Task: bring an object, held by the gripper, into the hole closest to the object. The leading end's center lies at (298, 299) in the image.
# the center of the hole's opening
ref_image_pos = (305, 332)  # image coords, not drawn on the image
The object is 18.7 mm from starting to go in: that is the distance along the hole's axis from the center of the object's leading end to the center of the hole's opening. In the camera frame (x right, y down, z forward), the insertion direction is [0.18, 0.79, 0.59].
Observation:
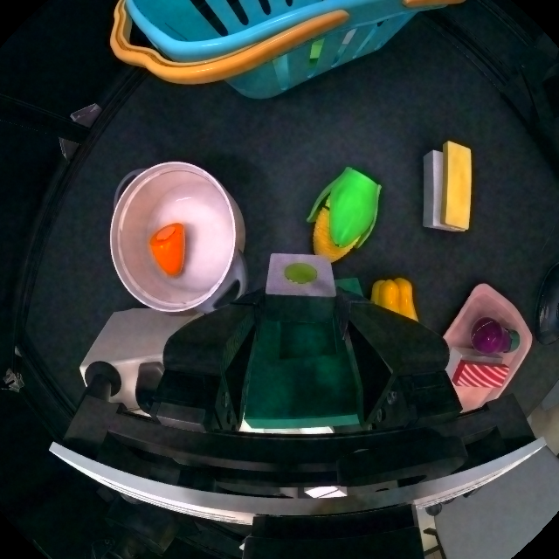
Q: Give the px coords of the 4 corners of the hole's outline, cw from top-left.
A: (277, 314), (331, 308), (338, 354), (274, 359)
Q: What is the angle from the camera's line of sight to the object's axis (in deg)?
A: 46 degrees
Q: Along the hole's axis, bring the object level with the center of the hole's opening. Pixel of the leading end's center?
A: (302, 320)
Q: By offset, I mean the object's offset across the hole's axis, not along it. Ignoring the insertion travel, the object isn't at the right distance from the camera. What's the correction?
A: Bring it closer to the camera.
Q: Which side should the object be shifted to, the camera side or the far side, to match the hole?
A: The camera side, 11.2 mm.
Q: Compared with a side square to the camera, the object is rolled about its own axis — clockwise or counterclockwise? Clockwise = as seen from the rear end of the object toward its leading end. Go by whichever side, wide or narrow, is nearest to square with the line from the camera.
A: Counterclockwise
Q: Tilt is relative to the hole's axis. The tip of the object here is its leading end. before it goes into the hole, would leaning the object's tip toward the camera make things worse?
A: no
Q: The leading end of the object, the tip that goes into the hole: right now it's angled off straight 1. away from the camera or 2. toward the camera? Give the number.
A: 1
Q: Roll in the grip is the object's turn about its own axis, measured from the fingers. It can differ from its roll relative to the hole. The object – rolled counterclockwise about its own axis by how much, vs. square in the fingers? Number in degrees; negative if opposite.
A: -1
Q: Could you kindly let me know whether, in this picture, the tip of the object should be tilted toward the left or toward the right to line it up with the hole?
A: The tip should be tilted toward the right.
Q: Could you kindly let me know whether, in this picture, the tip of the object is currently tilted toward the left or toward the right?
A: The tip is tilted toward the left.
